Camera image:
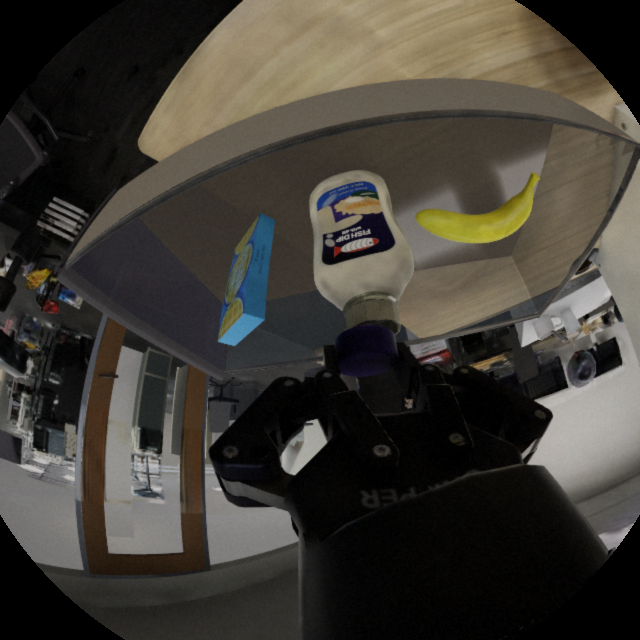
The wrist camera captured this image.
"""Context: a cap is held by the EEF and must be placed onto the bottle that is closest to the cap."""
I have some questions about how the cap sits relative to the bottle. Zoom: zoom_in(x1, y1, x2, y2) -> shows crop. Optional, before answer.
zoom_in(290, 280, 420, 410)
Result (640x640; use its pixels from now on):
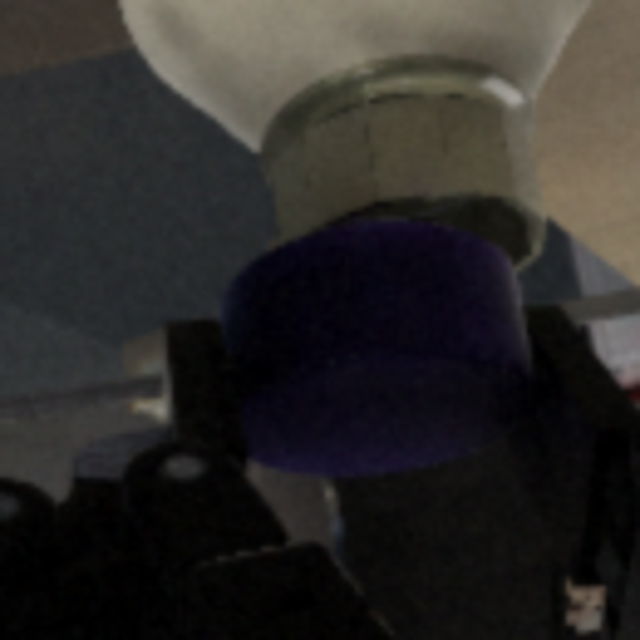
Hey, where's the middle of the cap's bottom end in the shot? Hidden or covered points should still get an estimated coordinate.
(364, 300)
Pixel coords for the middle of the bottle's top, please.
(416, 257)
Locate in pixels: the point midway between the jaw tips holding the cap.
(361, 375)
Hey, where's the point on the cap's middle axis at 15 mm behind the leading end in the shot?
(378, 404)
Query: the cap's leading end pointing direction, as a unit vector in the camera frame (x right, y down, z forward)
[-0.04, -0.85, 0.53]
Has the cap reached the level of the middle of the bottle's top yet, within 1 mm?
no
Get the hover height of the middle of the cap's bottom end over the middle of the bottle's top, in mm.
4.9 mm
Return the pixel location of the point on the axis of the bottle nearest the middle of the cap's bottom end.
(421, 290)
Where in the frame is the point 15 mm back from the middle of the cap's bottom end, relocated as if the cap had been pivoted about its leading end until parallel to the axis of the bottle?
(378, 407)
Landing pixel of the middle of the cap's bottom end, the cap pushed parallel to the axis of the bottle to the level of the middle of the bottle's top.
(360, 267)
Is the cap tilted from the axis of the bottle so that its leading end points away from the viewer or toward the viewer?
away
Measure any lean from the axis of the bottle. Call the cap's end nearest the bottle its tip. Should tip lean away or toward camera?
toward
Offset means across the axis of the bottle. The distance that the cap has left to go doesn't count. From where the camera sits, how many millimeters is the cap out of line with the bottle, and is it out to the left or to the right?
7.6 mm, to the left
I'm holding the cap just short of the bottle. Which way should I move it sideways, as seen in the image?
Right.
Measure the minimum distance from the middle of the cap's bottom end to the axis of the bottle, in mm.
7.6 mm
